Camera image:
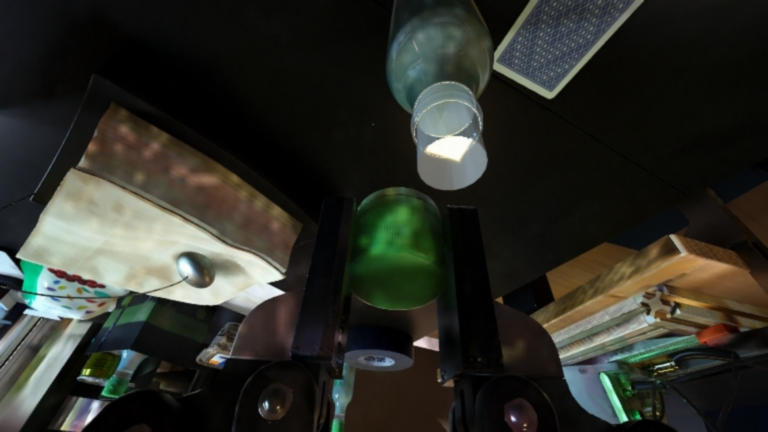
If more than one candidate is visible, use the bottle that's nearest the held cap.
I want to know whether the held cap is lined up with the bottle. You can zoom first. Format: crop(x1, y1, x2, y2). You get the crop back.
crop(250, 10, 550, 310)
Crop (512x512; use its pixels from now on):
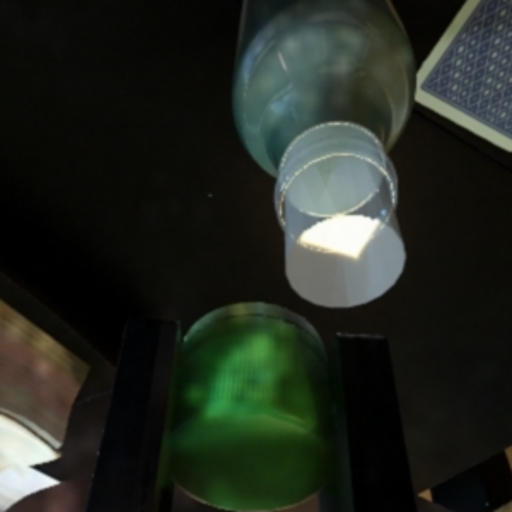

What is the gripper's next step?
Swing the held cap's back end 8 degrees away from the camera, pivoting on its leading end. Shift the held cap 17 mm right and 7 mm toward the camera. Then guide it straight on.

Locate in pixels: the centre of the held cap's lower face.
(252,360)

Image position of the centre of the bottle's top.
(344,266)

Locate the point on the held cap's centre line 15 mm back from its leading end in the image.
(250,426)

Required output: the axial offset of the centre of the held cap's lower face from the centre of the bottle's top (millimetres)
15

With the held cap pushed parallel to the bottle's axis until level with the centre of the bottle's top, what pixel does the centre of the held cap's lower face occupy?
(254,301)

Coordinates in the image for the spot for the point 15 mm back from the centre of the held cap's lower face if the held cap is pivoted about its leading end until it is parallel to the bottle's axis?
(250,434)

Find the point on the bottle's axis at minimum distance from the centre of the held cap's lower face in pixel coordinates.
(353,326)
